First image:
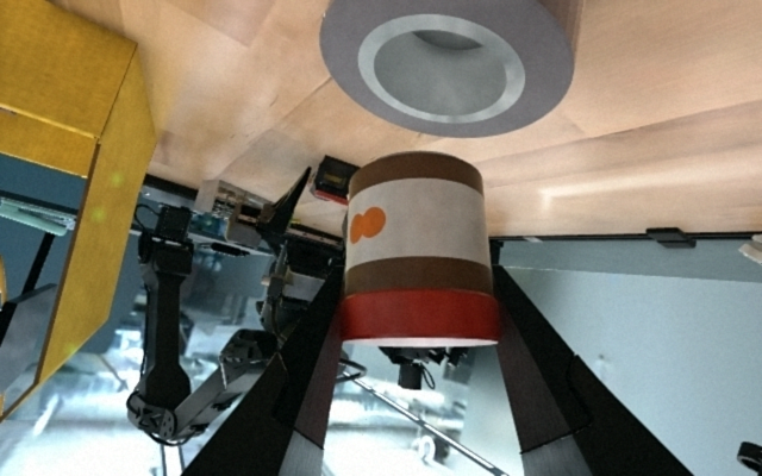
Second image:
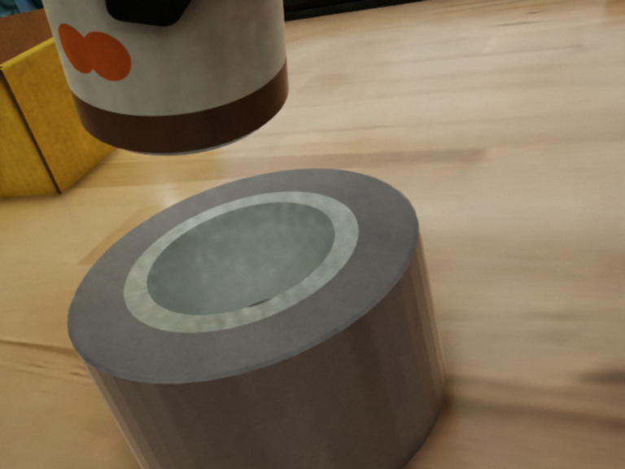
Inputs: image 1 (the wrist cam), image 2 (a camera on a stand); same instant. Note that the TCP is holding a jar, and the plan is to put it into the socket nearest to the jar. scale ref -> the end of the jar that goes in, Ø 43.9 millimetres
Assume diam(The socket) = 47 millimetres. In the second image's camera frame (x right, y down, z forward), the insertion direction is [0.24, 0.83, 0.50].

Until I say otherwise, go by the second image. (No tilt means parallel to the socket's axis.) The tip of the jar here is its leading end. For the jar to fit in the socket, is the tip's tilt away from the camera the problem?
Yes
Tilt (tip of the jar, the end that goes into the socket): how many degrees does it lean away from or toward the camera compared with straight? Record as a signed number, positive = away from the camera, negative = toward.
14°
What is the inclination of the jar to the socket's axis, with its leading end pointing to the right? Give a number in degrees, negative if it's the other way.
-8
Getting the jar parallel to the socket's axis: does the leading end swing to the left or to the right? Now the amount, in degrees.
8° right
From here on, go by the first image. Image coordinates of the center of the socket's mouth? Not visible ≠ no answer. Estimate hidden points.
(437, 79)
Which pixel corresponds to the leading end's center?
(414, 183)
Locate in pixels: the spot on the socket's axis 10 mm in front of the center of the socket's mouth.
(432, 105)
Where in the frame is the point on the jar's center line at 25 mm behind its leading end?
(416, 254)
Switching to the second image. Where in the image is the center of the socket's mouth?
(240, 252)
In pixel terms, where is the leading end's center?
(185, 101)
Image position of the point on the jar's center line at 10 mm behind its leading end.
(177, 58)
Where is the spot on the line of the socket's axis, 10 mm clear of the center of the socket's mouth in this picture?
(227, 217)
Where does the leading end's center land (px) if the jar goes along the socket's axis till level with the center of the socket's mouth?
(240, 253)
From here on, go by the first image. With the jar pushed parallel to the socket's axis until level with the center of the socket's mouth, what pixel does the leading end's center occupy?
(438, 80)
